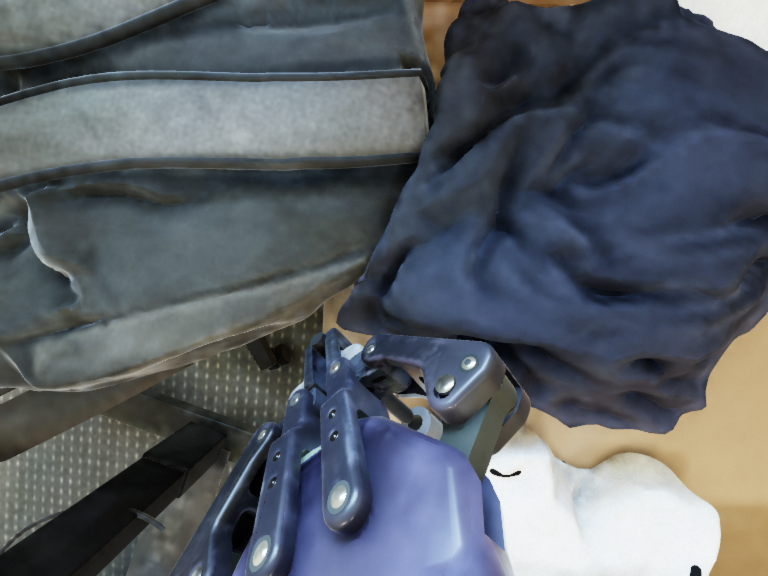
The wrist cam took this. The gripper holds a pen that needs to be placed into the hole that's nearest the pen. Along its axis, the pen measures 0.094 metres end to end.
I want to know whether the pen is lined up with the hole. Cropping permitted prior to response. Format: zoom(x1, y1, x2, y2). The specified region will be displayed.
zoom(360, 360, 460, 460)
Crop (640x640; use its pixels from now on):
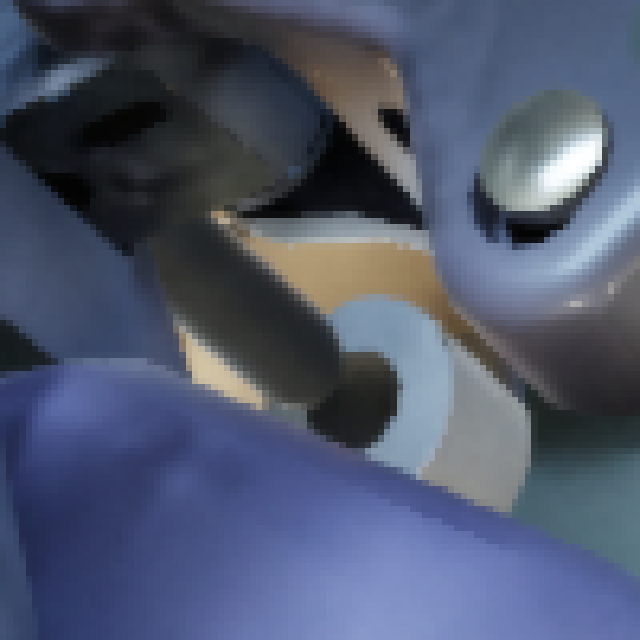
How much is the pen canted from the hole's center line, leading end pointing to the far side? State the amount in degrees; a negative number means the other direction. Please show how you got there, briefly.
If it were straight, the pen would be seen about 43° from end-on
It's seen about 42° from end-on
Its back end leans 43 - 42 = 1° to the near side, so its leading end points to the far side
So: 1
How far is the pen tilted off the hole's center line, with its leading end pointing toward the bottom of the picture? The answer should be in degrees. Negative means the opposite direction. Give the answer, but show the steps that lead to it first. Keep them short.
Leading end at (310, 369)
20 mm back along its center line: (207, 280)
If it were straight, that would be at (207, 278)
The difference has a component of 1.9 px toward the bottom of the picture
At about 9.94 px/mm, that's 1.9 / 9.94 = 0.2 mm
Its back end leans asin(0.2 / 20) = 1° that way, so its leading end points toward the top of the picture
So: -1
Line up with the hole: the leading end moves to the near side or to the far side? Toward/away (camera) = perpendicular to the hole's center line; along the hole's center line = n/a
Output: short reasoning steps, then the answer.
Leading end at (310, 369), hole at (353, 402)
Gap along the axis ≈ 5.4 mm
Pushed straight in, it lands at (337, 392)
Its miss has a component of 18.8 px to the far side
Scale that way ≈ 7.19 px/mm
Offset = 18.8 / 7.19 = 2.6 mm
So: Near side
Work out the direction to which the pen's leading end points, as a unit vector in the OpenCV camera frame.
[0.58, 0.67, 0.47]
